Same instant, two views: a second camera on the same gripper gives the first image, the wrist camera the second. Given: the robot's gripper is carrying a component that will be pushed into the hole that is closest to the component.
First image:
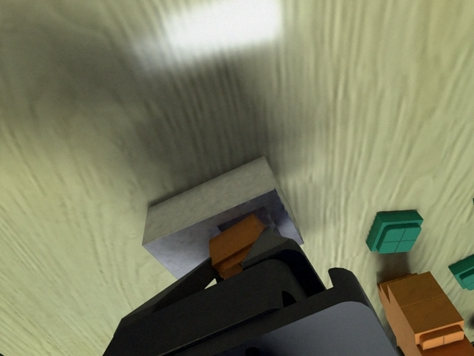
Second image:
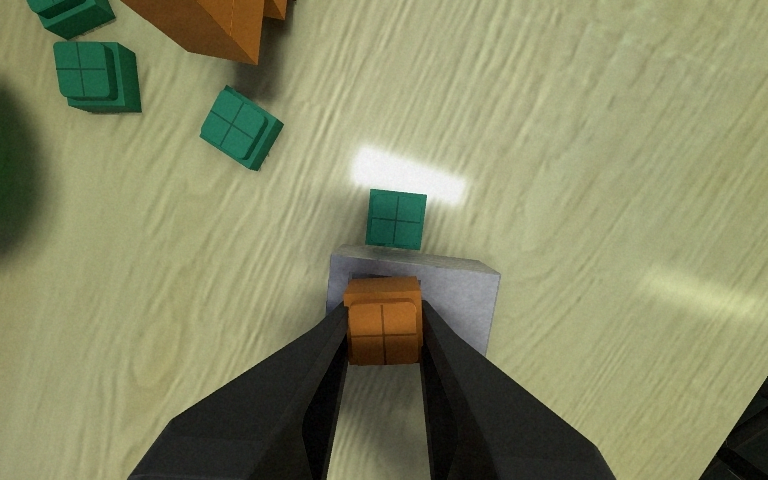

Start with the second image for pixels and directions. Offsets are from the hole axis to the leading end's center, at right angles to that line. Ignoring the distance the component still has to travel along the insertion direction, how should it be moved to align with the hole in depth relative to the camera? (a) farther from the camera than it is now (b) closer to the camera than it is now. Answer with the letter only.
a
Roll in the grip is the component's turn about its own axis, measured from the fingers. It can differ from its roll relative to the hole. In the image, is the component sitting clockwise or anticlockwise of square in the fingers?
anticlockwise
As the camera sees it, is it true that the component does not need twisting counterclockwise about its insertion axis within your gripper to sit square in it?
Yes
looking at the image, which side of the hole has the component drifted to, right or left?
right
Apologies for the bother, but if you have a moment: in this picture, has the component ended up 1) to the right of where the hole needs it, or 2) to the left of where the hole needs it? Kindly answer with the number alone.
1
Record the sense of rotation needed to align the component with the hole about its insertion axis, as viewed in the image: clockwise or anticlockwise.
clockwise
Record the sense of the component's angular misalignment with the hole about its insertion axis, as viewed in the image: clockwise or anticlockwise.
anticlockwise
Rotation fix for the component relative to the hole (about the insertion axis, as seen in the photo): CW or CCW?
CW
